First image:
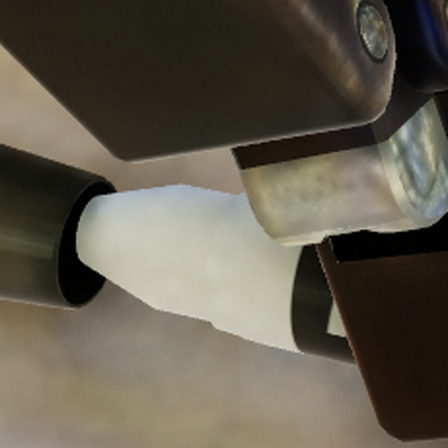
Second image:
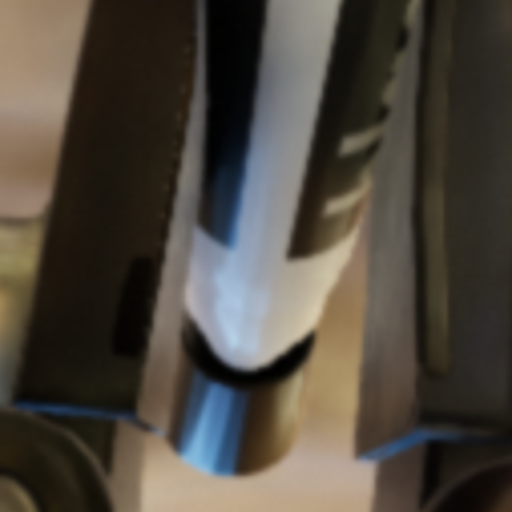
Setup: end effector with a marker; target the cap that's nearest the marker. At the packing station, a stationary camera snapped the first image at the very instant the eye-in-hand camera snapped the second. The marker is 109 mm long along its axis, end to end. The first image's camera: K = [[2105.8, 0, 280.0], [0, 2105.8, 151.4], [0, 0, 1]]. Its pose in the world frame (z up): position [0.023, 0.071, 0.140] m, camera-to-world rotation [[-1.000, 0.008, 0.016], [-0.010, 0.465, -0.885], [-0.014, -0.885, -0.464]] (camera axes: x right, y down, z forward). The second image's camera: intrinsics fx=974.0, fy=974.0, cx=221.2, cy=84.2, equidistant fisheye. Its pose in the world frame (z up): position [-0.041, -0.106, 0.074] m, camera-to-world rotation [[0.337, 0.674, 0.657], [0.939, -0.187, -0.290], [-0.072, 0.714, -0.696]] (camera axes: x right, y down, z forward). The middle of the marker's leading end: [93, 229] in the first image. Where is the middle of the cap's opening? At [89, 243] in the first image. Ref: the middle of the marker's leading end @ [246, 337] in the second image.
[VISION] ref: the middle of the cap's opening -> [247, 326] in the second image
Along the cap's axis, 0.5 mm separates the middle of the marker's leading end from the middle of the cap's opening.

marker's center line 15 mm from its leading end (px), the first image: [210, 255]
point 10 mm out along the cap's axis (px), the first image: [166, 261]
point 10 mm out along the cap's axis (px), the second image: [257, 278]
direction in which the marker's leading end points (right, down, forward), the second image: [-0.07, 0.69, 0.72]
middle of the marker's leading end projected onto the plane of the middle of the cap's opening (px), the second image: [245, 340]
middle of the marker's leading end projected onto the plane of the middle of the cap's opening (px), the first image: [89, 229]
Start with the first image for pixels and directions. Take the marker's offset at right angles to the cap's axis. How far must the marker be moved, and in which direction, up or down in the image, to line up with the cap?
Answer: 2 mm down
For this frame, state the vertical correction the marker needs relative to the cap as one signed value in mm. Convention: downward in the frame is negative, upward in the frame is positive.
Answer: -2 mm
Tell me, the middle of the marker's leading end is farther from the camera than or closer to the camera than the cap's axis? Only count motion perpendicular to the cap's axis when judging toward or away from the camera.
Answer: closer
